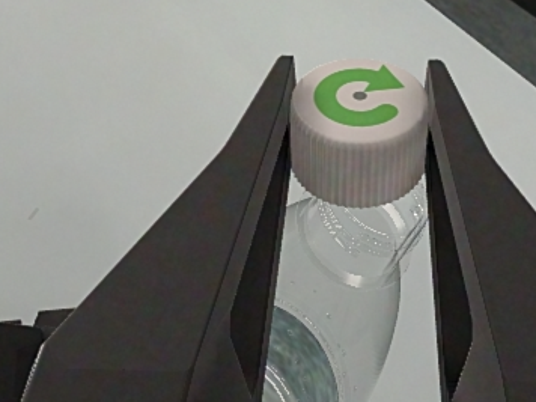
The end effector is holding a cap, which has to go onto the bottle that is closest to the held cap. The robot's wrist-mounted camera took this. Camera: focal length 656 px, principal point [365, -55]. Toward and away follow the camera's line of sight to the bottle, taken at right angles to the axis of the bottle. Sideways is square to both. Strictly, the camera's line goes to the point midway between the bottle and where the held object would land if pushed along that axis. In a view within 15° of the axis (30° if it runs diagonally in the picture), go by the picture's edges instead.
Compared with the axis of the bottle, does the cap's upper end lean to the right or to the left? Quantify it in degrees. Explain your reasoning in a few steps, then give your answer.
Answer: Bottom at [358, 155]
10 mm back along its center line: [359, 120]
If it were straight, that would be at [375, 125]
The difference has a component of 16.3 px to the left
At about 4.5 px/mm, that's 16.3 / 4.5 = 3.6 mm
Its upper end leans asin(3.6 / 10) = 21° that way, so its bottom points to the right
Final answer: left, 21 degrees
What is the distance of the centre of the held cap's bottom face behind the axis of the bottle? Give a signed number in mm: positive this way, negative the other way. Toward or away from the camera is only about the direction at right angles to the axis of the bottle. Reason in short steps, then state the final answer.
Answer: Bottom at [358, 155], bottle at [380, 188]
Gap along the axis ≈ 13.3 mm
Pushed straight on, it lands at [336, 191]
Its miss has a component of 27.5 px toward the viewer
Scale that way ≈ 3.02 px/mm
Offset = 27.5 / 3.02 = 9.1 mm
Final answer: -9.1
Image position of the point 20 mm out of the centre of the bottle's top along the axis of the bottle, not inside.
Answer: [414, 134]
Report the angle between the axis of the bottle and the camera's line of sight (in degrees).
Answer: 46 degrees
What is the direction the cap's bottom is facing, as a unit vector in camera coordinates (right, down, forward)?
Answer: [-0.03, 0.91, 0.42]
